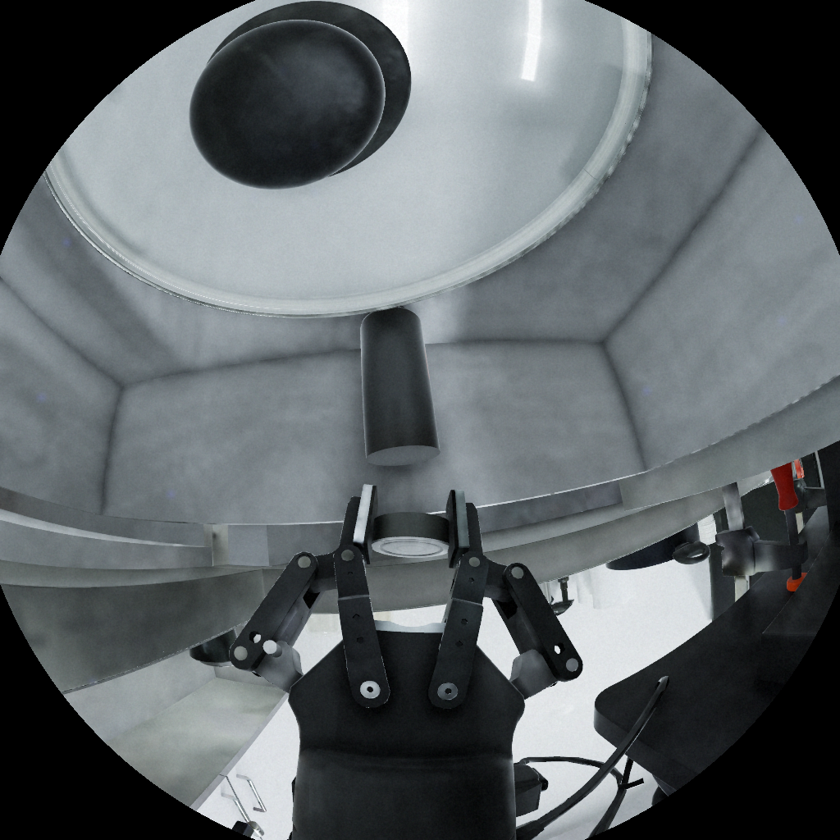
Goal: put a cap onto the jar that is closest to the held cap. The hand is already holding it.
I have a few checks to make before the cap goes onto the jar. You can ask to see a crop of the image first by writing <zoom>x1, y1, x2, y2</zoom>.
<zoom>340, 400, 530, 590</zoom>
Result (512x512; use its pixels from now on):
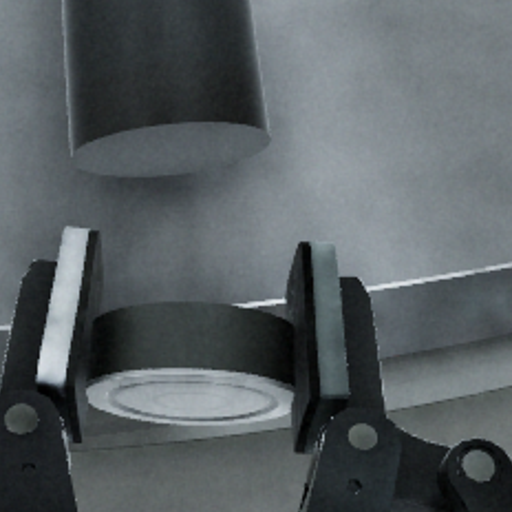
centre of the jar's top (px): (171, 152)
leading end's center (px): (194, 338)
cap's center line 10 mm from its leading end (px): (192, 388)
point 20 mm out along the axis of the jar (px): (182, 250)
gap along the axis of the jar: 37 mm
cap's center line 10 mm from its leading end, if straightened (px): (200, 389)
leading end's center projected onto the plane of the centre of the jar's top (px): (173, 152)
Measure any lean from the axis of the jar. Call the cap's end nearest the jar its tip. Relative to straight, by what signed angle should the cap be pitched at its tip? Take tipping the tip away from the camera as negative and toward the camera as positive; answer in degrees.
+16°
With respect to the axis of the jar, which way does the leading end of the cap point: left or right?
right
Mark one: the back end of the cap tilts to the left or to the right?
left
